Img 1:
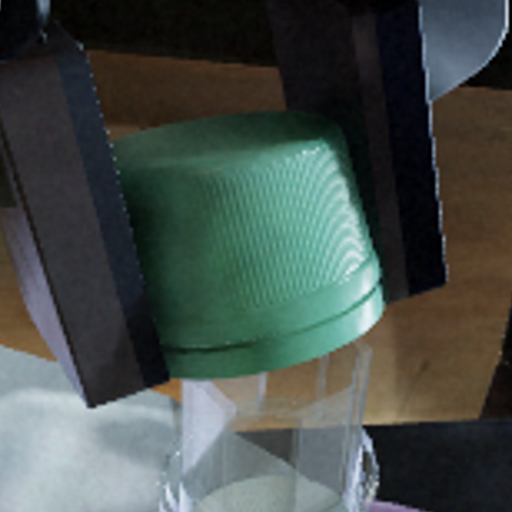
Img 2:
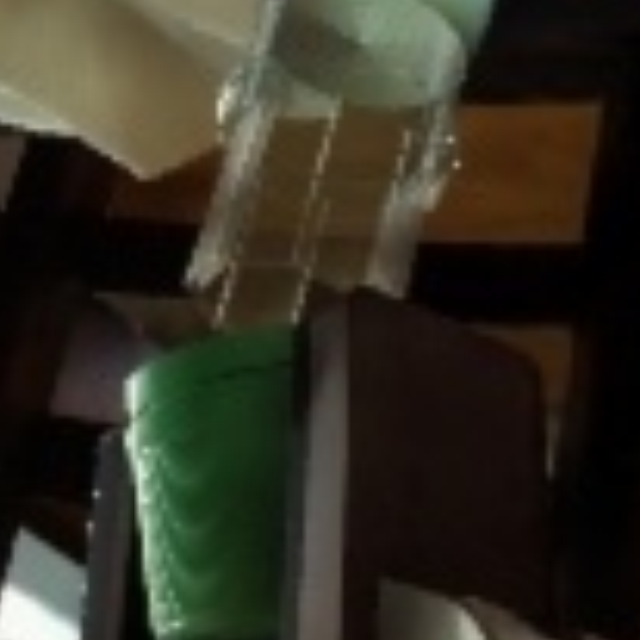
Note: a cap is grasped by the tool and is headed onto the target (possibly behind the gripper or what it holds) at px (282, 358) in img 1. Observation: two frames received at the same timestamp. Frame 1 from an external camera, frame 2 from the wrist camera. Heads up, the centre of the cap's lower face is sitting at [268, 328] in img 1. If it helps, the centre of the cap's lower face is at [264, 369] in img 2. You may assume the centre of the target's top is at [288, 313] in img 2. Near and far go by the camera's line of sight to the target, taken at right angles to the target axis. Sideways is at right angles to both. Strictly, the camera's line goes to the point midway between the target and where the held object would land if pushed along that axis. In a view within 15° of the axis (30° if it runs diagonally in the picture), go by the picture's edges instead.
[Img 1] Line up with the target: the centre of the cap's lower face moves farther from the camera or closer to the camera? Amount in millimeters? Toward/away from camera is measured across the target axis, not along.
4 mm farther
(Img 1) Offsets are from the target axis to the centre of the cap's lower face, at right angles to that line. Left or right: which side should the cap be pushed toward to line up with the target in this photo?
right
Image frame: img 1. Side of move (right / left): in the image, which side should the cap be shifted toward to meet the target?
Right
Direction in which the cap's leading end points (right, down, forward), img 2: [-0.14, -0.88, 0.45]
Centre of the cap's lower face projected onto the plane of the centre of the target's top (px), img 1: [265, 378]
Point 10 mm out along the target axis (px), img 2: [262, 409]
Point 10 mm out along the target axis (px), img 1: [286, 295]
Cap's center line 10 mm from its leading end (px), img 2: [282, 480]
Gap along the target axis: 8 mm
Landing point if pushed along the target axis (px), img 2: [286, 293]
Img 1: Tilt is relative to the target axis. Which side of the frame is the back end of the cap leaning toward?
Left
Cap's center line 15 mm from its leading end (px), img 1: [232, 205]
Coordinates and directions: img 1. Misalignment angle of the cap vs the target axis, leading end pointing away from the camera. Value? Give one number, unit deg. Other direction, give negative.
-19
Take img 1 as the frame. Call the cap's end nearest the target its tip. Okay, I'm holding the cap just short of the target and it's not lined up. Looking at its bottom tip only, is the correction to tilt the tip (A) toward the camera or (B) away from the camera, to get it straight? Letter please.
B
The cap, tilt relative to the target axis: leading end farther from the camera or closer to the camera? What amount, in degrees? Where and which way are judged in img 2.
6 degrees closer
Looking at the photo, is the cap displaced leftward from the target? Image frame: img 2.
Yes
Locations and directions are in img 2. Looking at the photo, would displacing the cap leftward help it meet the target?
No
